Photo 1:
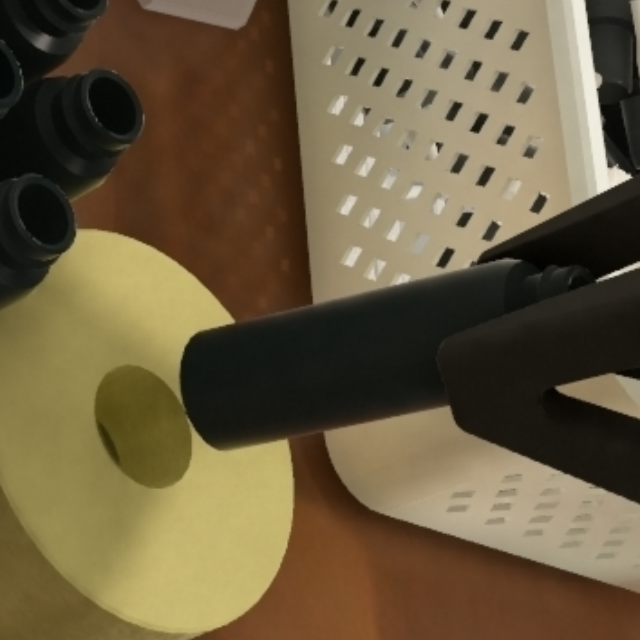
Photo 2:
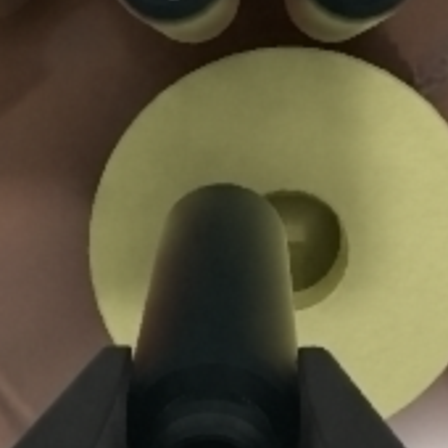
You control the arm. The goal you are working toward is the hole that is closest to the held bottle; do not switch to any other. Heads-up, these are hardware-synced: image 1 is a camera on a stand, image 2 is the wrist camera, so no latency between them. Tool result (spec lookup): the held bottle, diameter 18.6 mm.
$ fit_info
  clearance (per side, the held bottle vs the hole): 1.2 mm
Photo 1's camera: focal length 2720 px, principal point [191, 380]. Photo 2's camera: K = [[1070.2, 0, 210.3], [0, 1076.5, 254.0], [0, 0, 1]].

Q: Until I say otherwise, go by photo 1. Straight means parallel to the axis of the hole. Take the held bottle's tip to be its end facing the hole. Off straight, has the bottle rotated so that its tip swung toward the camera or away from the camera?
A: Toward the camera
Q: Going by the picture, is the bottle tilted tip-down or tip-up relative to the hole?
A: tip-up
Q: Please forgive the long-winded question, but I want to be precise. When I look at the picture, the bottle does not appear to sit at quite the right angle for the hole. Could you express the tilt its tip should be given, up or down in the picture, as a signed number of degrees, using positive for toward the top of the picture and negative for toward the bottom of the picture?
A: -11°
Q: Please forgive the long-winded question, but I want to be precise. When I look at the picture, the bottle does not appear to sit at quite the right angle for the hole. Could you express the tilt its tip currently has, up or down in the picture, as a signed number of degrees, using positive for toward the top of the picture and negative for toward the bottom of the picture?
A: +11°
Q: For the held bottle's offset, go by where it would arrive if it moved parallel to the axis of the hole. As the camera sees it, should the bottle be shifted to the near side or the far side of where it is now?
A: the far side
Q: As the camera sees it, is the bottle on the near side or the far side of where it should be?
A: the near side
